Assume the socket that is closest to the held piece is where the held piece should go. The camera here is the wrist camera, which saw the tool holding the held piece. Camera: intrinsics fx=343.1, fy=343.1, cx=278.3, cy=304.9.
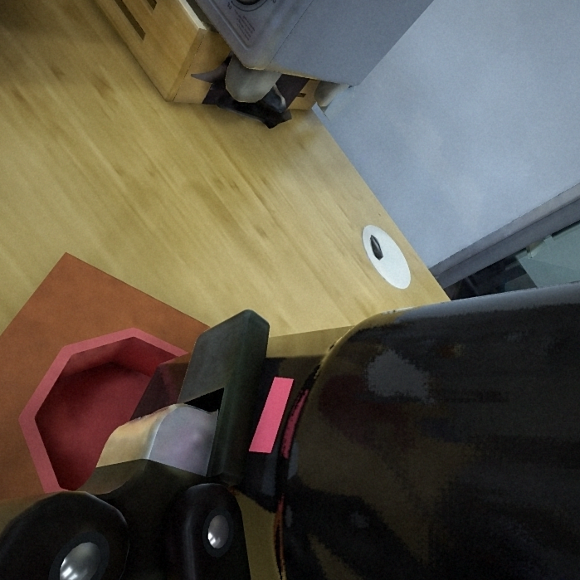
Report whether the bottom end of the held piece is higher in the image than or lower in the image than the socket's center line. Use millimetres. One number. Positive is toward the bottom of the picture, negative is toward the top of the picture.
13.8
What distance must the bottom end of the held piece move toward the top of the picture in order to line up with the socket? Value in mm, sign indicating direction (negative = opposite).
13.8
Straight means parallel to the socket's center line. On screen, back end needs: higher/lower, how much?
Higher, 20°
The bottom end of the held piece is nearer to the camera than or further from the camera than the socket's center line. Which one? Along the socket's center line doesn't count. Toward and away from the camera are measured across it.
further
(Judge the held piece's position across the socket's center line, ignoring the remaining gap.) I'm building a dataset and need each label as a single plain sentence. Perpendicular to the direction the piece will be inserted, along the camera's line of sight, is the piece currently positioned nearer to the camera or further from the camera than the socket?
It is positioned further from the camera.
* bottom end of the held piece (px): (200, 418)
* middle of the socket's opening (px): (133, 412)
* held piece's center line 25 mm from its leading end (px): (240, 429)
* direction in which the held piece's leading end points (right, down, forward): [-0.69, 0.08, 0.72]
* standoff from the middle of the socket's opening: 16.0 mm
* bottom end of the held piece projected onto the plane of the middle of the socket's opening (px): (182, 426)
